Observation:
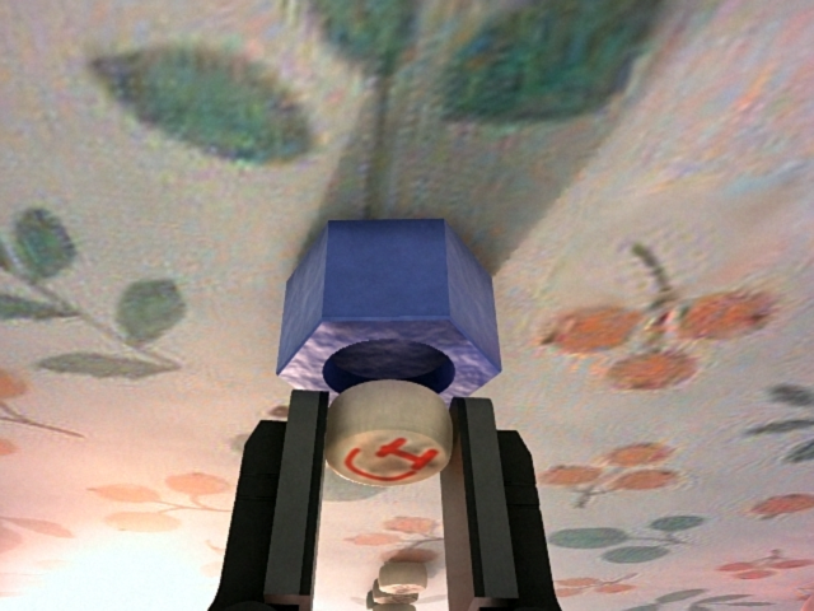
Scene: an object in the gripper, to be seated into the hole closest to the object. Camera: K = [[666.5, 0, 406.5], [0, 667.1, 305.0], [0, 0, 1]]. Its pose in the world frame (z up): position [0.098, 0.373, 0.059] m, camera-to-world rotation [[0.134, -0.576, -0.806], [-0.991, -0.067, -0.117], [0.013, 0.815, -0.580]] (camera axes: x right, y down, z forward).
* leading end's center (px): (388, 412)
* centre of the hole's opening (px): (389, 374)
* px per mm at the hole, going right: 5.2
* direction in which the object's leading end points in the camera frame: [-0.03, -0.75, 0.67]
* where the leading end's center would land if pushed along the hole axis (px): (388, 385)
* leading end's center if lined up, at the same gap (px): (388, 401)

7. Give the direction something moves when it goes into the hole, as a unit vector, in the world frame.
[0.00, 0.00, -1.00]

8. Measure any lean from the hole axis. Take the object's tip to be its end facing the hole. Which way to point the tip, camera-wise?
Toward the camera.

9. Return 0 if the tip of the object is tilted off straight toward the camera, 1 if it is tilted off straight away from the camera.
1

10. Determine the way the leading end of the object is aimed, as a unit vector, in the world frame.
[-0.11, 0.00, -0.99]

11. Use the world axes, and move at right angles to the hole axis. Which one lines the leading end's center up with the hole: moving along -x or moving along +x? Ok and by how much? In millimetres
+x, 4.5 mm

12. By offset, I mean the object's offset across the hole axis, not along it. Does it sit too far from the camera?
Yes.

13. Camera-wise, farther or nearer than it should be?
Farther

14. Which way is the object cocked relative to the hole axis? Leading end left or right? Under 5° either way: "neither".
neither
